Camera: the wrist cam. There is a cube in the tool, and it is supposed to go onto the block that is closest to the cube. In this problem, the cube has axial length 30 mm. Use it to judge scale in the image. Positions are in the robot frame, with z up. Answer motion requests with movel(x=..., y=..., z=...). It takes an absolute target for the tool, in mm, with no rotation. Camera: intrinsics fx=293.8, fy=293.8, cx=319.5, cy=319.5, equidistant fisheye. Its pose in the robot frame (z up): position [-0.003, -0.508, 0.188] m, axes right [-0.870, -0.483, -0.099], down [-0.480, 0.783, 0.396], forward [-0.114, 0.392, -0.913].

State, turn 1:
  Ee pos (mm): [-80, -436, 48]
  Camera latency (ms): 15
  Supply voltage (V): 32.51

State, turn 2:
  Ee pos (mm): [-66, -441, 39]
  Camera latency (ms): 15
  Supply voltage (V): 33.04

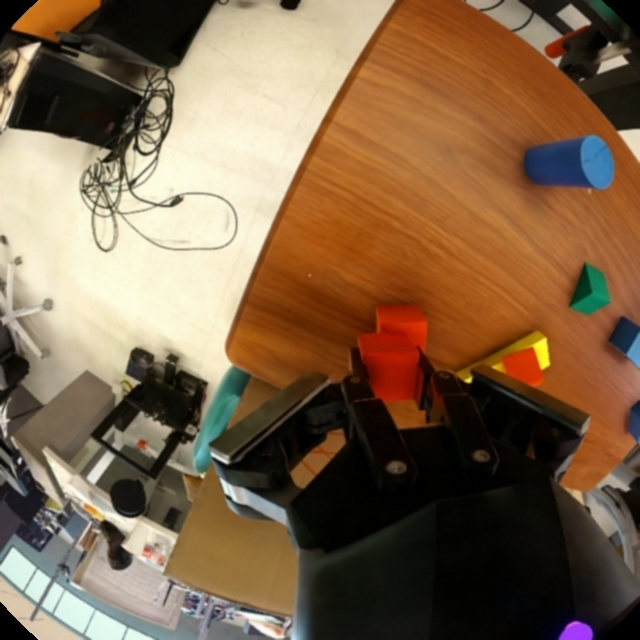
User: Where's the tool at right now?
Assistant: [-66, -441, 39]
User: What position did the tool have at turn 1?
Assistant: [-80, -436, 48]
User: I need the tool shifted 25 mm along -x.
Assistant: movel(x=-91, y=-441, z=39)
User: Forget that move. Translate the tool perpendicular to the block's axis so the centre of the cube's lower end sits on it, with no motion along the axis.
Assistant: movel(x=-74, y=-452, z=39)
